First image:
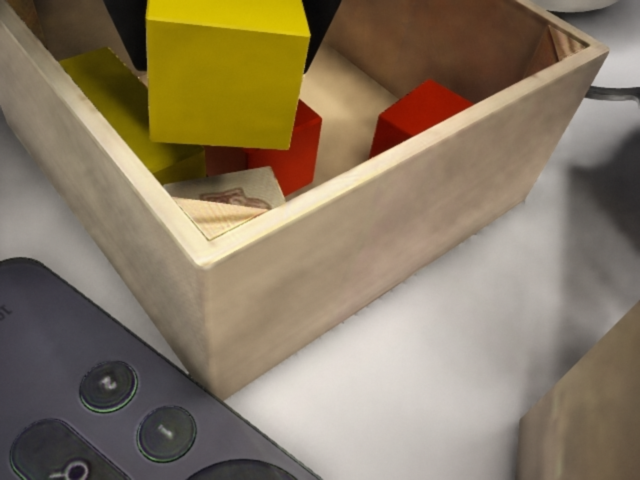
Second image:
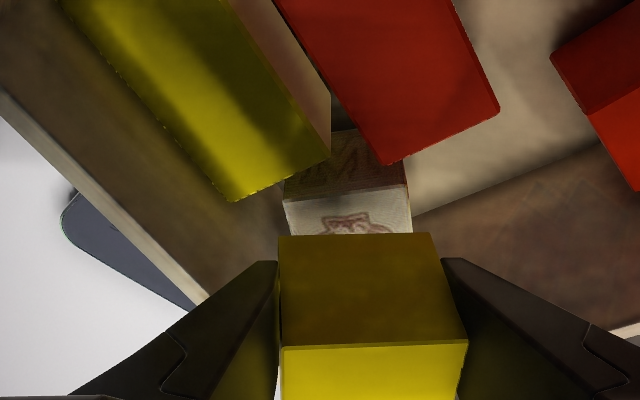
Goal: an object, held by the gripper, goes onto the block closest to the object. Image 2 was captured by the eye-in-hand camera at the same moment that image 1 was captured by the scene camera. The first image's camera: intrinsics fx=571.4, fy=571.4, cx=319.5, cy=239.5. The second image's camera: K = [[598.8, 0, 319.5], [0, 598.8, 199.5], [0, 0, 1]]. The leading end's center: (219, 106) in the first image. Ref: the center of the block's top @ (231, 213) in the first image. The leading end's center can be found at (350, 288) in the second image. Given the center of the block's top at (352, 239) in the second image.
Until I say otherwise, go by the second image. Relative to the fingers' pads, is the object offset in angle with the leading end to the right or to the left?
Left

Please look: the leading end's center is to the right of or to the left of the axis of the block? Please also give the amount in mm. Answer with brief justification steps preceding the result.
Leading end at (350, 288), block at (352, 239)
Gap along the axis ≈ 25.5 mm
Pushed straight on, it lands at (347, 207)
Its miss has a component of 4.3 px to the left
Scale that way ≈ 4.17 px/mm
Offset = 4.3 / 4.17 = 1.0 mm
Answer: Left, 1.0 mm

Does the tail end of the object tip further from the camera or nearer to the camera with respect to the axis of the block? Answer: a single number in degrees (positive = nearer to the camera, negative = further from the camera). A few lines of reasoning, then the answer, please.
If it were straight, the object would be seen about 47° from end-on
It's seen about 45° from end-on
Its tail end leans 47 - 45 = 2° nearer to the camera, so its leading end points further from the camera
Answer: 2

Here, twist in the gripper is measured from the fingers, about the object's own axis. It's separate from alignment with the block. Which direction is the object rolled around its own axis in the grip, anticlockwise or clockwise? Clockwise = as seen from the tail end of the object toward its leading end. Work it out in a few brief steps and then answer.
Across its leading end, its midline runs from (277, 290) to (420, 286)
Square in the fingers, that would run from (278, 292) to (420, 284)
So it's rolled about 2° clockwise
Answer: Clockwise

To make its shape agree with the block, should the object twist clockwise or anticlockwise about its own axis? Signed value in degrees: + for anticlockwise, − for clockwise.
12

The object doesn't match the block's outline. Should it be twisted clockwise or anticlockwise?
anticlockwise

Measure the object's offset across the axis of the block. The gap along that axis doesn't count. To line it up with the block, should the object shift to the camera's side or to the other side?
the other side

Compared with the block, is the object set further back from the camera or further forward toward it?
Further forward
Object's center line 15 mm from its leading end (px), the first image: (224, 46)
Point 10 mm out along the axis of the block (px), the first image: (230, 185)
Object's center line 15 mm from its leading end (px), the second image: (359, 346)
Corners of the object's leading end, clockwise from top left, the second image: (277, 234), (430, 230), (411, 334), (278, 340)
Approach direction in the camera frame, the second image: [0.01, -0.63, 0.78]
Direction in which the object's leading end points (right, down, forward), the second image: [-0.08, -0.58, 0.81]
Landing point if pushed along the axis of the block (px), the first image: (222, 184)

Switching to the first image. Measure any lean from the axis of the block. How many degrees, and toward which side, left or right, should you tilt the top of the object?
5 degrees, left
